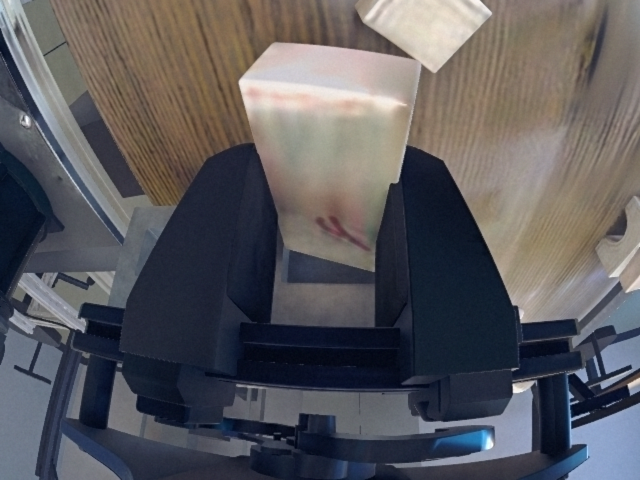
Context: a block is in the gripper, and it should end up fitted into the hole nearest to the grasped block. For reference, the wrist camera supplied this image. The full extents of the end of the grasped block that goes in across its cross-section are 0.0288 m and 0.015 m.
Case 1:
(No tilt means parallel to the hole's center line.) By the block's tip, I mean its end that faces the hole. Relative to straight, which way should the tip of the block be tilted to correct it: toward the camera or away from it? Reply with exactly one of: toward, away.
away

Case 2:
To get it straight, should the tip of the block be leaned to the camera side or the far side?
Lean it 2° to the far side.

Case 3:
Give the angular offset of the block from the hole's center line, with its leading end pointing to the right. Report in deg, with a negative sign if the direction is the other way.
+1

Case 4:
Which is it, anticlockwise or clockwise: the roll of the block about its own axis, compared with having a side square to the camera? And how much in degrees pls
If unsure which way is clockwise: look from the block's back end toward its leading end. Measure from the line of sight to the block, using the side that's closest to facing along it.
17 degrees clockwise

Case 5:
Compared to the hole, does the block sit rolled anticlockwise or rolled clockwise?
clockwise

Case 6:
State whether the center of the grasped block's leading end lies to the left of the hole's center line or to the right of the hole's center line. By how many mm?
0.2 mm right

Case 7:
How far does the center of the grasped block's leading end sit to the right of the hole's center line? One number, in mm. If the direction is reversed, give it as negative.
+0.2

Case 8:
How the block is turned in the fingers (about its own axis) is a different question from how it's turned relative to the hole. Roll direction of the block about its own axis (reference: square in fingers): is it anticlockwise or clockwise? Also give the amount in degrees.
15 degrees clockwise

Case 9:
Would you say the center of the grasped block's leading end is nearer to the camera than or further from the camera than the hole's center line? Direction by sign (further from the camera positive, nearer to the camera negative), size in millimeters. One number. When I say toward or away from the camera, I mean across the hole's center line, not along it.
+4.0

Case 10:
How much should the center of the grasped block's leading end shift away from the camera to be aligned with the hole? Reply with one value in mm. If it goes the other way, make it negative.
-4.0
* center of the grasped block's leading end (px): (336, 240)
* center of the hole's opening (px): (335, 254)
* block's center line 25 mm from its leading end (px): (335, 190)
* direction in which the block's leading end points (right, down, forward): [0.05, 0.49, 0.87]
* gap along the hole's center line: 2.2 mm
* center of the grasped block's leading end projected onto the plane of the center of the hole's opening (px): (336, 243)
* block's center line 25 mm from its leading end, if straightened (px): (337, 192)
